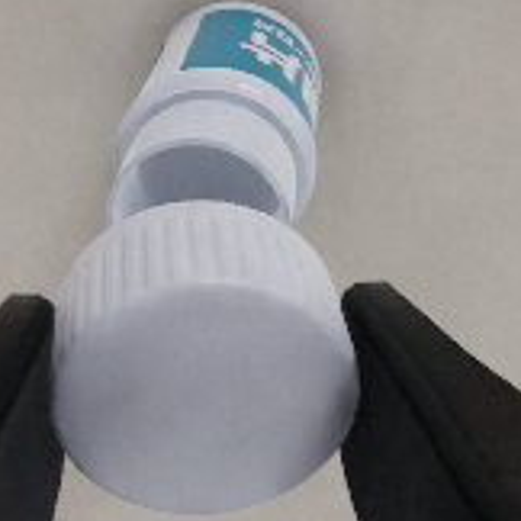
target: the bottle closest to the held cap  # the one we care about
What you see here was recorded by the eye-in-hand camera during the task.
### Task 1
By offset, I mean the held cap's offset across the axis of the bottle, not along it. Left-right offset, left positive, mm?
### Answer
-3.3 mm
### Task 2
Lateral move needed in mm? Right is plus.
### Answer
-3.3 mm
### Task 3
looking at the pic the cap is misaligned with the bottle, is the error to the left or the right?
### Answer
to the right
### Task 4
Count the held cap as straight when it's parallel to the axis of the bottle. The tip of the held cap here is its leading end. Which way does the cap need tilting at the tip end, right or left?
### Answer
Right
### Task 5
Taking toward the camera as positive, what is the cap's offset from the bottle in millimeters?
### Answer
7.5 mm
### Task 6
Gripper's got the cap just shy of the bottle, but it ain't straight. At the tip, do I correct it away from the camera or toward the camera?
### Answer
Toward
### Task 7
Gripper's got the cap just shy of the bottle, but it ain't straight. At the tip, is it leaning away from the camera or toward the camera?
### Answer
Away
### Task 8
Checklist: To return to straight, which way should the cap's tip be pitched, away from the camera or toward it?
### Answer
The tip should be pitched 3° toward the camera.
